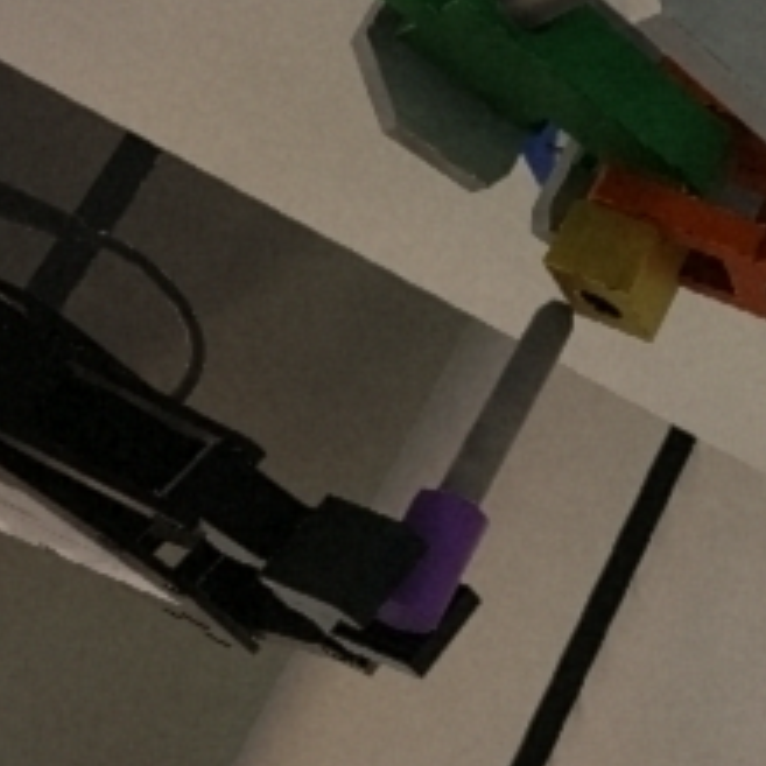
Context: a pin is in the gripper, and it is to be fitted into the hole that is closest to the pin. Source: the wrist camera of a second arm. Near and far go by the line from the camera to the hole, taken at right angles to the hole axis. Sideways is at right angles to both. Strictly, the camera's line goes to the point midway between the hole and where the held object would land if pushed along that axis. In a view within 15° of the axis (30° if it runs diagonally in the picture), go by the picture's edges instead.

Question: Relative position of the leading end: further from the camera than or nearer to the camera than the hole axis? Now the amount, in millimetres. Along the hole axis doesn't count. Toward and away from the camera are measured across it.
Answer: Unclear from this view: somewhere between 1.0 mm nearer and 10.0 mm further. I'd look again from closer, or from another side.
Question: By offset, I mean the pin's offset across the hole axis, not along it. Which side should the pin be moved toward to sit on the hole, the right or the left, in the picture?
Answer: right
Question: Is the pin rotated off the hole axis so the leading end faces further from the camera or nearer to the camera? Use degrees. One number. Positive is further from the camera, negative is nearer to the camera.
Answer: +16
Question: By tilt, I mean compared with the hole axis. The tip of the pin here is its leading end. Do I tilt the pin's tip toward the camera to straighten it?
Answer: Yes.
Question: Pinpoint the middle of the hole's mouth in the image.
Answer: (599, 304)
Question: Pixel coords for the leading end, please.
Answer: (562, 306)
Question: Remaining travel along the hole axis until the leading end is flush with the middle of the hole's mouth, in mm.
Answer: 2.1 mm
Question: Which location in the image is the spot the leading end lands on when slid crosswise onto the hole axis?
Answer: (594, 312)
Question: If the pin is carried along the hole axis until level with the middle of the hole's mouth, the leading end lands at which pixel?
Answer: (566, 298)
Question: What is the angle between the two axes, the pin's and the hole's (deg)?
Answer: 16°
